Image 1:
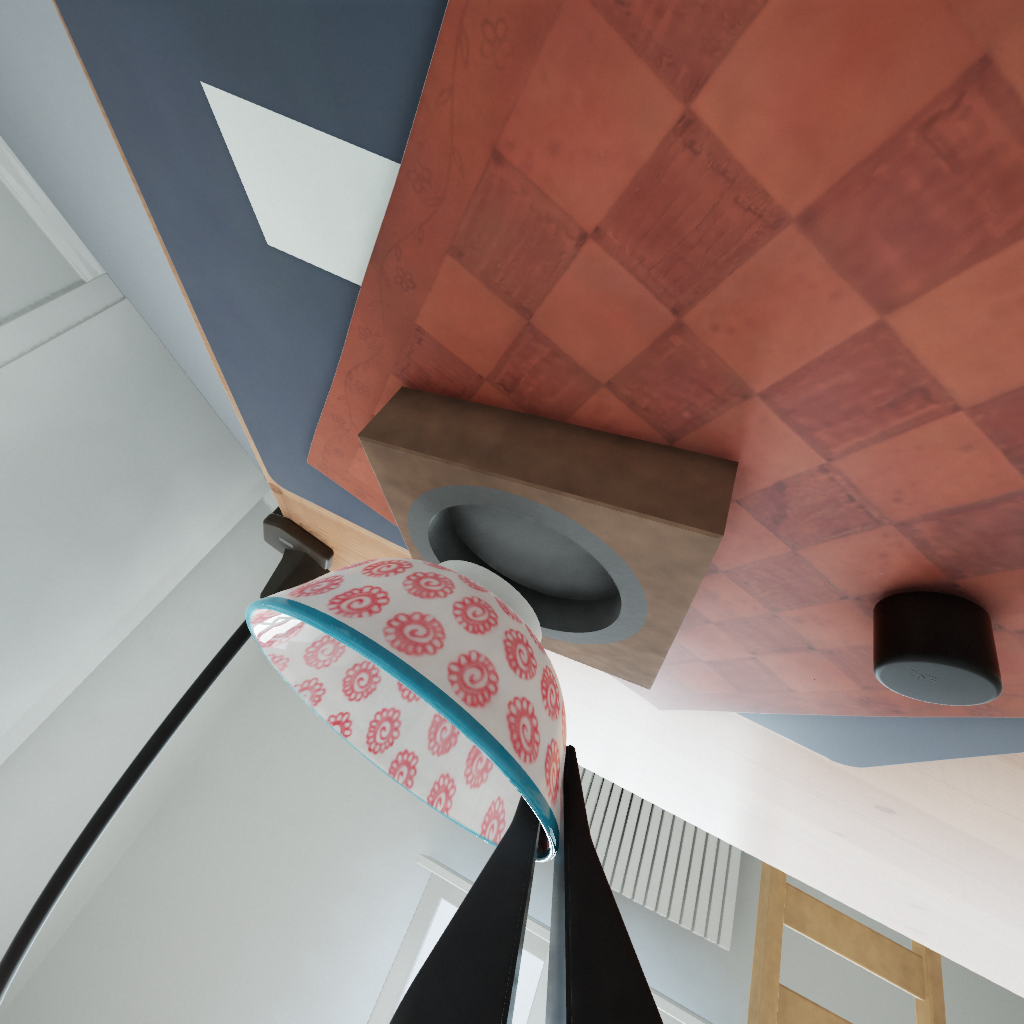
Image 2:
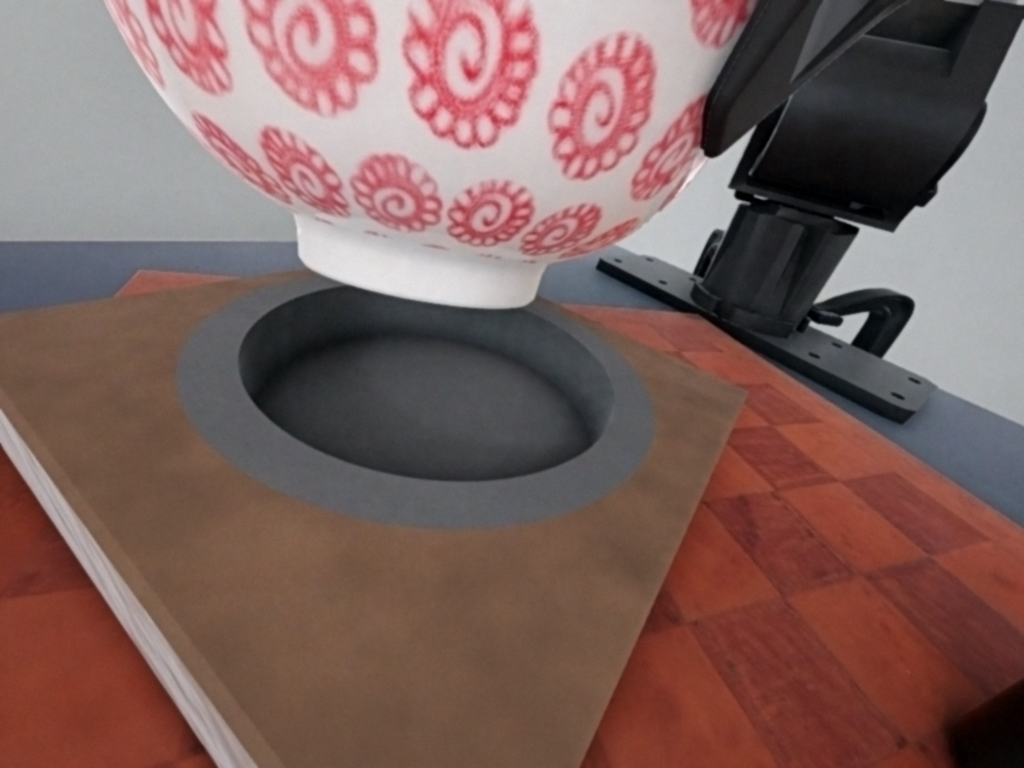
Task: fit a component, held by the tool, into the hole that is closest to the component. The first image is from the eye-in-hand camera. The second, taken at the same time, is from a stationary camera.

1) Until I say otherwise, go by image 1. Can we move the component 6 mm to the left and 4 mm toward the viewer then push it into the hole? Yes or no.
No. That move goes the wrong way. Swing the component's back end 8.5° to the right and 6.7° away from the viewer, pivoting on its leading end. Move the component 6 mm to the right and 4 mm toward the viewer. Then guide it straight in.
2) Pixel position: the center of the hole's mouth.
(519, 575)
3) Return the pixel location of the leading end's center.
(486, 606)
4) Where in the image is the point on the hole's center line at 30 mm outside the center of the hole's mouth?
(487, 640)
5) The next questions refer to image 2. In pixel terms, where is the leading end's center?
(423, 277)
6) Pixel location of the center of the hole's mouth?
(444, 352)
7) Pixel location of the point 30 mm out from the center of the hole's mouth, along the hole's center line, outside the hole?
(463, 225)
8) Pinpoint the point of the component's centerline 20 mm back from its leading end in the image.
(436, 181)
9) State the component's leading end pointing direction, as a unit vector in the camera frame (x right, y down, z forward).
[-0.21, 0.91, 0.35]
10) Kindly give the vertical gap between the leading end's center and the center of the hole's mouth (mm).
16 mm
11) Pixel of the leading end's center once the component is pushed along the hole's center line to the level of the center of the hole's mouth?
(416, 342)
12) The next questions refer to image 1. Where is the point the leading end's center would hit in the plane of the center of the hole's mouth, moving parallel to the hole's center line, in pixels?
(503, 573)
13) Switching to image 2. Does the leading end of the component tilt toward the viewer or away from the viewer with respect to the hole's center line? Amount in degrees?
Toward, 10.7°
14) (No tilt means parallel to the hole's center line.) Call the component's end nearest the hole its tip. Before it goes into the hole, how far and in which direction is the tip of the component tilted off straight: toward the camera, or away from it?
10.7° toward the camera
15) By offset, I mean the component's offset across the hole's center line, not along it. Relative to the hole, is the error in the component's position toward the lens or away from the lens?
Away from the lens
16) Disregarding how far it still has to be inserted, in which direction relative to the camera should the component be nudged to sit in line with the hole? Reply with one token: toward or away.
toward
